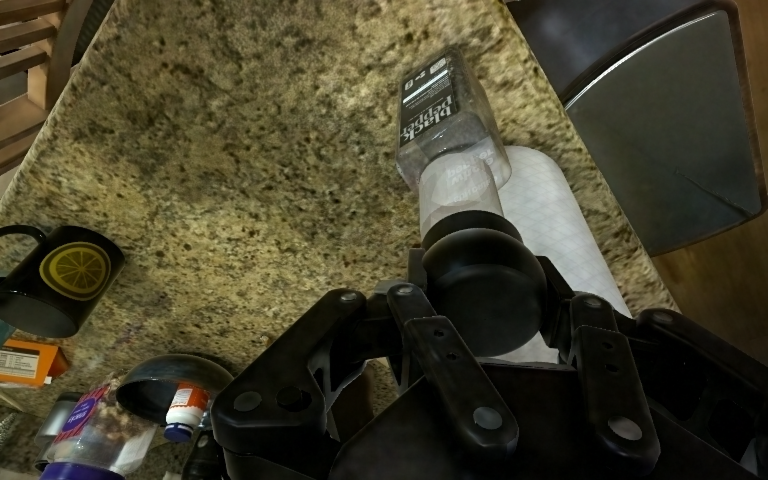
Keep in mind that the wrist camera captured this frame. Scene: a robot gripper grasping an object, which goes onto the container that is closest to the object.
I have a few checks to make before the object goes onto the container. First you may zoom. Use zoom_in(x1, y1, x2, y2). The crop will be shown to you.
zoom_in(320, 100, 580, 360)
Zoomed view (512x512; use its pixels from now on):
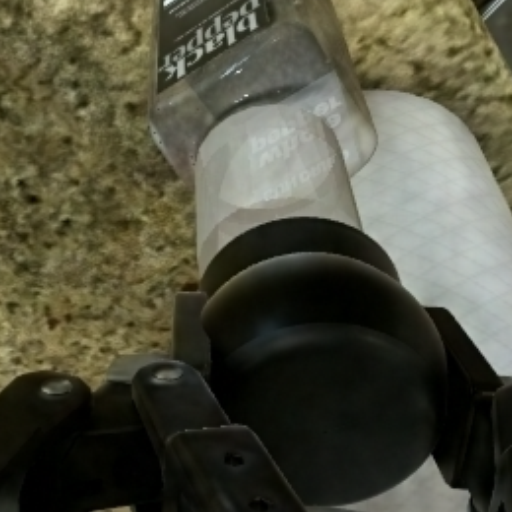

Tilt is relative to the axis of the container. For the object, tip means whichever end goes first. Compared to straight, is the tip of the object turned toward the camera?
No

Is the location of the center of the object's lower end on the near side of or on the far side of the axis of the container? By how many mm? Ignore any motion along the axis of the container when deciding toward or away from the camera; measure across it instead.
Far side, 0.6 mm

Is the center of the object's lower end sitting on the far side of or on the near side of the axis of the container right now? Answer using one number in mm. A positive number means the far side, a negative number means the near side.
0.6
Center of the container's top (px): (281, 263)
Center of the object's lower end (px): (296, 305)
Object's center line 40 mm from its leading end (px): (317, 421)
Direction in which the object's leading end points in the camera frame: [0.09, -0.52, 0.85]
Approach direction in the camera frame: [0.05, -0.69, 0.72]
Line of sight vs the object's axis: 34°
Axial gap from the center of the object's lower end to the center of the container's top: 14.7 mm
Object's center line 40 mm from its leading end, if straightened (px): (319, 450)
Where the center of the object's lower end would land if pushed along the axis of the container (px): (290, 263)
